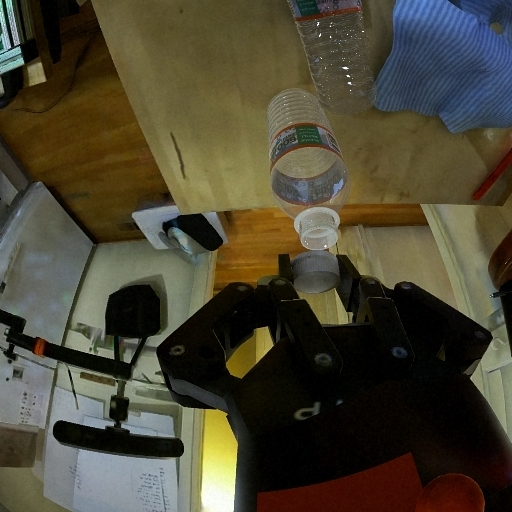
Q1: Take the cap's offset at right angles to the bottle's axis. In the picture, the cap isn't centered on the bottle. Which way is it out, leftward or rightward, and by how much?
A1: Leftward, 5.6 mm
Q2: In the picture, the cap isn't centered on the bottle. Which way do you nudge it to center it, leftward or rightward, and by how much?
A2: Rightward, 5.6 mm
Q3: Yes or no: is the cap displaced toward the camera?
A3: No
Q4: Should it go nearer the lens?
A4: Yes
